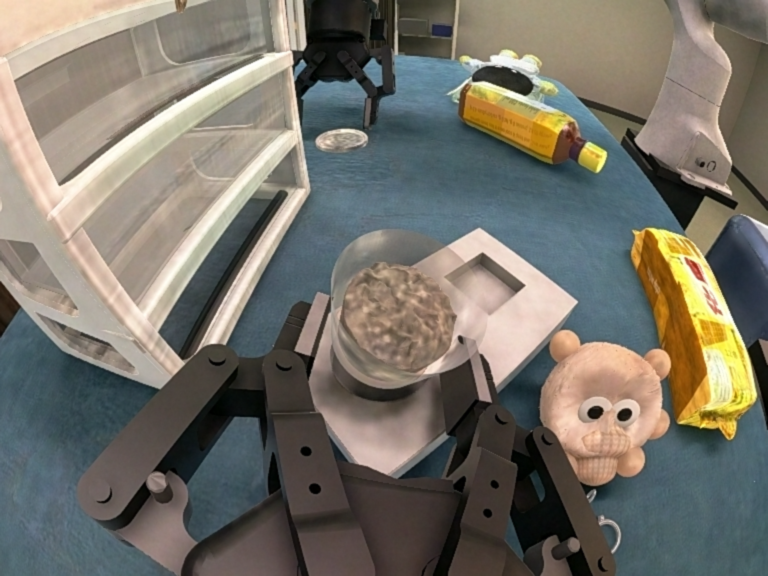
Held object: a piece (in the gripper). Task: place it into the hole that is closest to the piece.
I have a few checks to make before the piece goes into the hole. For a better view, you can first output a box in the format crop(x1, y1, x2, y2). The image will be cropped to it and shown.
crop(260, 230, 470, 440)
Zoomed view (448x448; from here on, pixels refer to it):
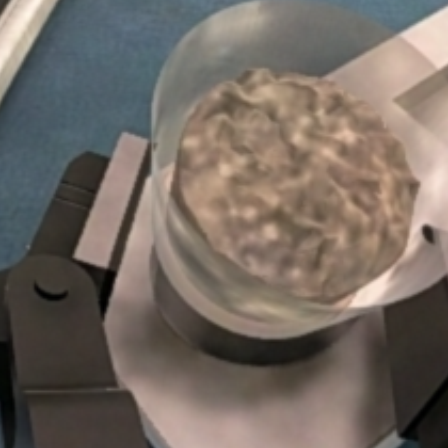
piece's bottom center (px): [262, 232]
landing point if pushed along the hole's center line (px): [262, 263]
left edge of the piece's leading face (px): [151, 216]
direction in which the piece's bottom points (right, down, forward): [-0.28, 0.52, 0.80]
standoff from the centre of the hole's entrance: 12.9 mm
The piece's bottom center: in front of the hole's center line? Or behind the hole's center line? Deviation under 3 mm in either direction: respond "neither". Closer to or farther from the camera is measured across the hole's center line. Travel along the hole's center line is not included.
neither
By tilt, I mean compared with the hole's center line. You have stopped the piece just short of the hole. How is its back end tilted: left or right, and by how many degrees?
Right, 15.7°
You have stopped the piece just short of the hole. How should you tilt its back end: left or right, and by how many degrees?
Left, 15.7°
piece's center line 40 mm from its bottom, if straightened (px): [264, 103]
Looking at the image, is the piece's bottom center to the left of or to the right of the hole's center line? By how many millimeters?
right, 0.2 mm
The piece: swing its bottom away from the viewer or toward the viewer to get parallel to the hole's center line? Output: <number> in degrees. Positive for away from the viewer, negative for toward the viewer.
-8.0
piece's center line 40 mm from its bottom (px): [329, 135]
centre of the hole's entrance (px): [261, 262]
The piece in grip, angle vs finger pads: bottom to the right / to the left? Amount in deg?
0.0 deg
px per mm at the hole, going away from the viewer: 3.8
